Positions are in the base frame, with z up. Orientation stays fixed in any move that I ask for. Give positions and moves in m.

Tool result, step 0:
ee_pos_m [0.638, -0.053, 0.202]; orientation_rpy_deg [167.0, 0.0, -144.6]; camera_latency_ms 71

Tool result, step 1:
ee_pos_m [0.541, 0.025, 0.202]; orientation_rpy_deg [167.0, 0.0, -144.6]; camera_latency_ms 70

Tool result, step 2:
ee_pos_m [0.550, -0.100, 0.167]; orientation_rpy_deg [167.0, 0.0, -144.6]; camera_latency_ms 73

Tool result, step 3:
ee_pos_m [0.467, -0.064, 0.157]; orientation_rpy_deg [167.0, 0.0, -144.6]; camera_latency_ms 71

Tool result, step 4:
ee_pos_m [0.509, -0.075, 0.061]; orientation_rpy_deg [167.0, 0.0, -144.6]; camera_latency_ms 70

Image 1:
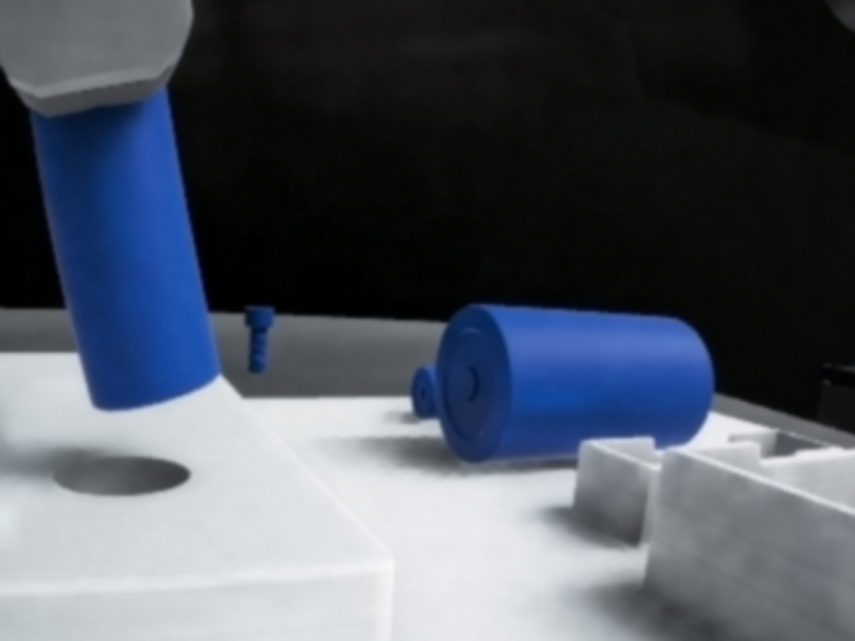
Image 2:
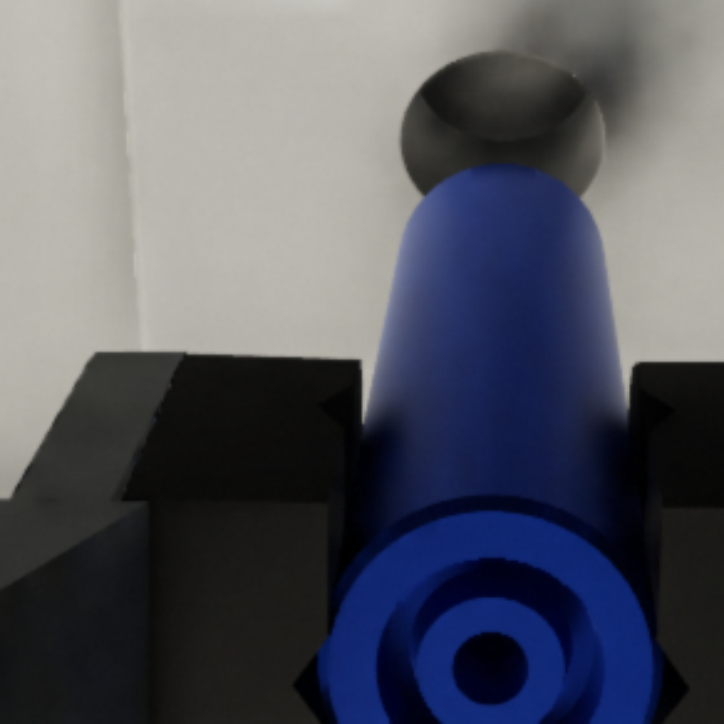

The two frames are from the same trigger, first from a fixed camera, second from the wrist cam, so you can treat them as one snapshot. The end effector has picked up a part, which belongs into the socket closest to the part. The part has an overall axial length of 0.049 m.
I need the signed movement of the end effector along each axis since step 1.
[-0.032, -0.100, -0.141]
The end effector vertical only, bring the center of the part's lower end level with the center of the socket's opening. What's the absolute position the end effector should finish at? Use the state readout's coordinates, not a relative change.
[0.509, -0.075, 0.051]
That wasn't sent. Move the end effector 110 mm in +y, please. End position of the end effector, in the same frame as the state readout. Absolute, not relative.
[0.509, 0.035, 0.061]
